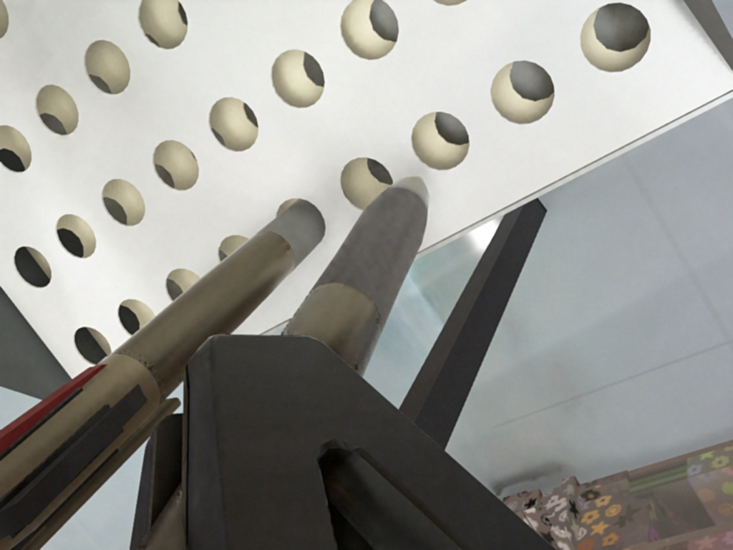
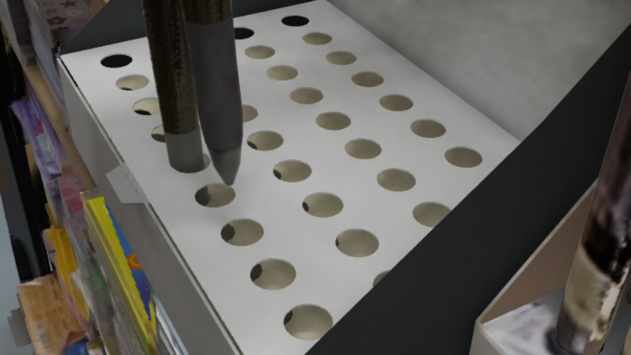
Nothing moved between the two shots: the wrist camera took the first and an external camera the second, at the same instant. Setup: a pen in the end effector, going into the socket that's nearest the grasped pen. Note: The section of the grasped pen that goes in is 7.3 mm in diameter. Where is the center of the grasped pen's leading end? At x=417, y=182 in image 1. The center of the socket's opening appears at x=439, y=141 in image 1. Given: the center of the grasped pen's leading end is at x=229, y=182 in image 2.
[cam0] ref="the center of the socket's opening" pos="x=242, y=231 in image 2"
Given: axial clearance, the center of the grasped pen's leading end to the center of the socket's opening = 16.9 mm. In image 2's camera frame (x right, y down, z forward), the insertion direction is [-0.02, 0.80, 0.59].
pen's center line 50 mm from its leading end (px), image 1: x=341, y=319
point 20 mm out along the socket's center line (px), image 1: x=410, y=173
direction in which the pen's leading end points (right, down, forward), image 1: [0.25, -0.45, 0.86]
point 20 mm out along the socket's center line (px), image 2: x=239, y=173
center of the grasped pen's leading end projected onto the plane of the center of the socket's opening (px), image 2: x=232, y=232
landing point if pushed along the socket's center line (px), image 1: x=441, y=154
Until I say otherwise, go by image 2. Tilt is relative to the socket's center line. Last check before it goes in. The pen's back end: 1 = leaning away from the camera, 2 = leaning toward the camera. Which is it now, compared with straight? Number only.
2
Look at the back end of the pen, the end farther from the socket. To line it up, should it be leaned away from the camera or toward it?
Away
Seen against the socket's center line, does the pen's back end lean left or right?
left
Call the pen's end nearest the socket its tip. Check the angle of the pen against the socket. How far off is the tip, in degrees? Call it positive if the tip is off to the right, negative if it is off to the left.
+3°
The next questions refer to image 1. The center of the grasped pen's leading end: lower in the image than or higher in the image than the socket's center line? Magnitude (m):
lower, 0.003 m
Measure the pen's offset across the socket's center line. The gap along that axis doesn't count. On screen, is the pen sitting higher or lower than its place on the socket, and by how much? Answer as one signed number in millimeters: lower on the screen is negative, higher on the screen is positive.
-3 mm
